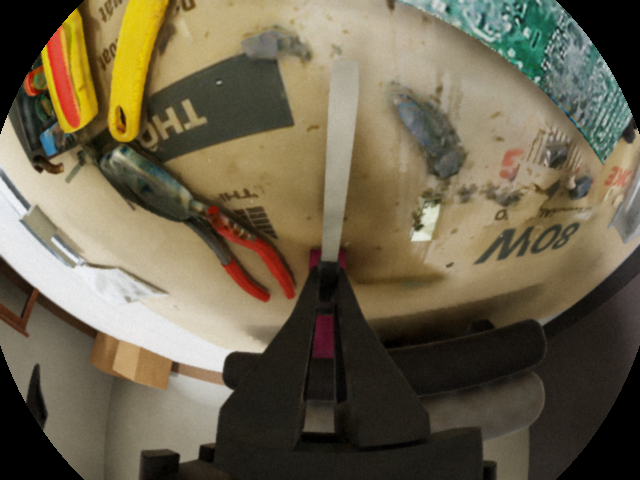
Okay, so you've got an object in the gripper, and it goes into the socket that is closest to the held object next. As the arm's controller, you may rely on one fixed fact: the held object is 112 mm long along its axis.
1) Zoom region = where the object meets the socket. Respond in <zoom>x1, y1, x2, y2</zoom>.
<zoom>260, 250, 360, 350</zoom>
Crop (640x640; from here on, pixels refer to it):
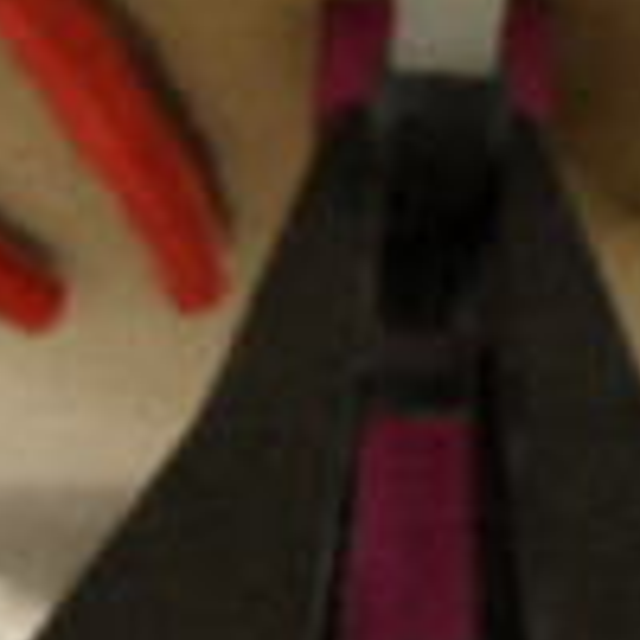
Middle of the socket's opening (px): (412, 365)
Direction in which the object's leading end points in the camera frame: [-0.02, 0.63, 0.78]
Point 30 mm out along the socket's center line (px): (422, 226)
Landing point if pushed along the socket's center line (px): (412, 386)
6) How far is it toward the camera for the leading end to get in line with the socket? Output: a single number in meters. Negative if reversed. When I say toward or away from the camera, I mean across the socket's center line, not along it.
-0.002
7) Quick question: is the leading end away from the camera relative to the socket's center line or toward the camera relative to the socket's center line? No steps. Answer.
Toward
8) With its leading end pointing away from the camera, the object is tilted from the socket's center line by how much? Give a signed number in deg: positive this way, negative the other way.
0
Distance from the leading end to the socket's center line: 0.002 m
